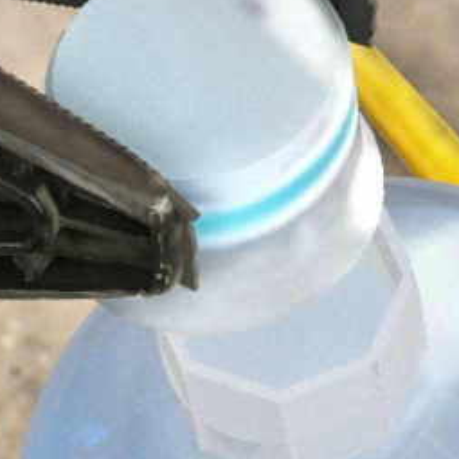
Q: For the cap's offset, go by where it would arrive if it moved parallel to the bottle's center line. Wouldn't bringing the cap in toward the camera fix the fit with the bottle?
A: Yes
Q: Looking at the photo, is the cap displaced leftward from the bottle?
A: Yes
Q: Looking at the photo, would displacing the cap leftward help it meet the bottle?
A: No
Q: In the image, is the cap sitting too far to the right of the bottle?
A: No
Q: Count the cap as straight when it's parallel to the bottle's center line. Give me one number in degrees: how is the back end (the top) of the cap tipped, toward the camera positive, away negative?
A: -8°
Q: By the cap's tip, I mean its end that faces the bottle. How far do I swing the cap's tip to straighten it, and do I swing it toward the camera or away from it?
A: 8°, away from the camera
